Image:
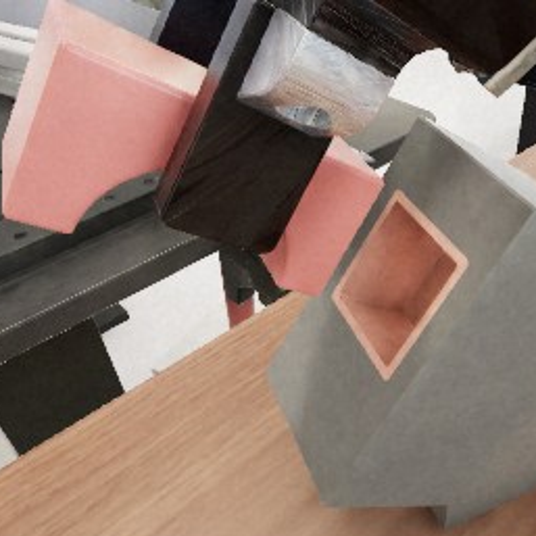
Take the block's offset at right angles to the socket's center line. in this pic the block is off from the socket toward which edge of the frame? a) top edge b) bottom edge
a
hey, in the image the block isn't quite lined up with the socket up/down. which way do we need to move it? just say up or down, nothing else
down
